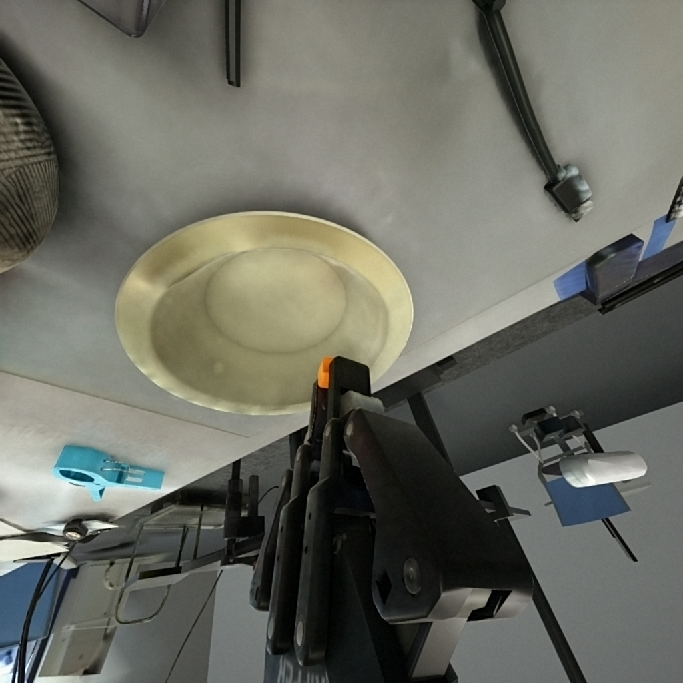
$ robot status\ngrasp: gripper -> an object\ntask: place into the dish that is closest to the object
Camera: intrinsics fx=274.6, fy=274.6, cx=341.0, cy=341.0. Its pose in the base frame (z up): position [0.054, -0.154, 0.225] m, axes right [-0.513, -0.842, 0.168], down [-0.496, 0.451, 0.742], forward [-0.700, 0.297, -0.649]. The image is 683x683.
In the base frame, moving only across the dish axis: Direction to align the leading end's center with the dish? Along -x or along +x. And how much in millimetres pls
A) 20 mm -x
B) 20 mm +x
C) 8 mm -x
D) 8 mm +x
B

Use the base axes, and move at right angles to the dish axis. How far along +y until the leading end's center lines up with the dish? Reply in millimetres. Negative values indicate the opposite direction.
23

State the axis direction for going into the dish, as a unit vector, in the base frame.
[0.00, 0.00, -1.00]

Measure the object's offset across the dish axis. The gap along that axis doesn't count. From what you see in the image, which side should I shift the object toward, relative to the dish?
The left

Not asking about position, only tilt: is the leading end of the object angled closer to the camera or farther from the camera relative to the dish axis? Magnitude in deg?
Closer, 1.5 degrees

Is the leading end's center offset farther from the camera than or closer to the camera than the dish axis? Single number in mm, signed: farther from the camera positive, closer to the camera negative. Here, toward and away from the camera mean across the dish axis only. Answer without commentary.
5

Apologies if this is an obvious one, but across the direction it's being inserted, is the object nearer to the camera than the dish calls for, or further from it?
further

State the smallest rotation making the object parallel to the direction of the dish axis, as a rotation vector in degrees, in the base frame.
[3, 0, 0]
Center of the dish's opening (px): [282, 349]
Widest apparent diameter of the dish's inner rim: 237 px
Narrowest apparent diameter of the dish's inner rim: 156 px
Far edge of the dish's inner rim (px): [294, 403]
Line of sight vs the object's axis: 55.4 degrees

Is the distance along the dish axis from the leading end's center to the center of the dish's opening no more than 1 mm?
No
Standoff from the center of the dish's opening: 13 mm
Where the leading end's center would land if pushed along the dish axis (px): [333, 348]
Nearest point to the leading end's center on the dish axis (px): [282, 367]
